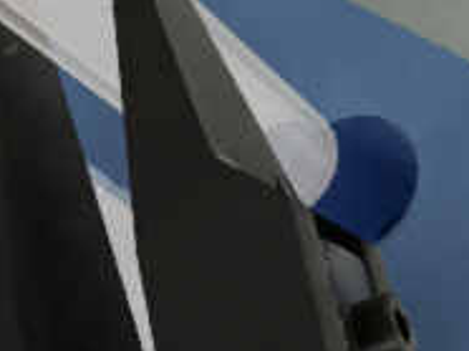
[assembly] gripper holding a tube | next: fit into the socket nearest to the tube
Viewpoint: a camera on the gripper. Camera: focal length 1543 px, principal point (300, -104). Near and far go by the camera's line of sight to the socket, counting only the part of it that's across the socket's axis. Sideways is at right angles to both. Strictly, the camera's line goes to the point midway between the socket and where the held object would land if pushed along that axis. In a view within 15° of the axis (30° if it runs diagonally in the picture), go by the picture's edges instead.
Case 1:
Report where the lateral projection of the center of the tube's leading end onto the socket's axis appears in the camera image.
(305, 138)

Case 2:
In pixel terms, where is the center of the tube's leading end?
(284, 162)

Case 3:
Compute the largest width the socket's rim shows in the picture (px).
151 px

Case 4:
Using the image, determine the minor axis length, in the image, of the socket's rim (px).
122 px

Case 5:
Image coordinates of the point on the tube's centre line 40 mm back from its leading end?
(97, 4)

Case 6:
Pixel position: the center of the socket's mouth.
(348, 183)

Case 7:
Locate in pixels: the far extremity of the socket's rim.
(305, 140)

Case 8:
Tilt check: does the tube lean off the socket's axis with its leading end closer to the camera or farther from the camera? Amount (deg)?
farther, 5°

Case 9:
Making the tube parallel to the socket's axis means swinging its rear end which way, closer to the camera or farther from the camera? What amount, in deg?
farther, 5°

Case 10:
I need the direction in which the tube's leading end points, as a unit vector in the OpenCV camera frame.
[0.42, 0.49, 0.76]

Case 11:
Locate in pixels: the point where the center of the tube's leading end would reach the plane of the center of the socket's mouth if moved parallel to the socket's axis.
(329, 205)
